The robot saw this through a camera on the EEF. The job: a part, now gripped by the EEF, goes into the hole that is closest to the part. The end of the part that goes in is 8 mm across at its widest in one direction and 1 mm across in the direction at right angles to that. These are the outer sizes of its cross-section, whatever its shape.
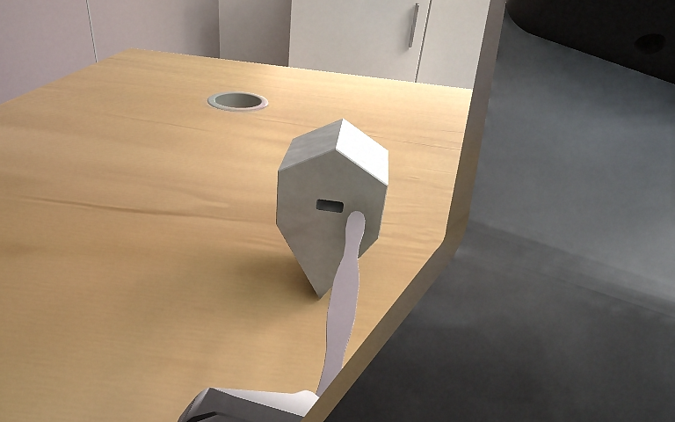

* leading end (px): [357, 211]
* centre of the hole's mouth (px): [329, 205]
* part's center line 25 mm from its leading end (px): [352, 243]
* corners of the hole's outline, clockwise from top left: [316, 198], [344, 202], [342, 213], [315, 209]
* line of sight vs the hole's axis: 30°
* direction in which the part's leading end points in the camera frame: [0.12, -0.52, 0.84]
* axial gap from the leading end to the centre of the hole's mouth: 0.006 m
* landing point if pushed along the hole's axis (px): [358, 204]
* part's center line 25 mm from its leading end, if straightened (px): [354, 242]

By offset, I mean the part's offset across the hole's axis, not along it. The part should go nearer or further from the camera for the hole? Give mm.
Further, 3 mm.

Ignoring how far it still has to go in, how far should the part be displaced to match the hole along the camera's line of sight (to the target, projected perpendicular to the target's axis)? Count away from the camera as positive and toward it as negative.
+3 mm

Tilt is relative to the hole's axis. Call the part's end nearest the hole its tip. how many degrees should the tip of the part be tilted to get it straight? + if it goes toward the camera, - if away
-2°

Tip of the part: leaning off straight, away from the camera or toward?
Toward

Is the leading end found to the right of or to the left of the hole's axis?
right

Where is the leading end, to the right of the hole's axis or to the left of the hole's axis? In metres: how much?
right, 0.013 m
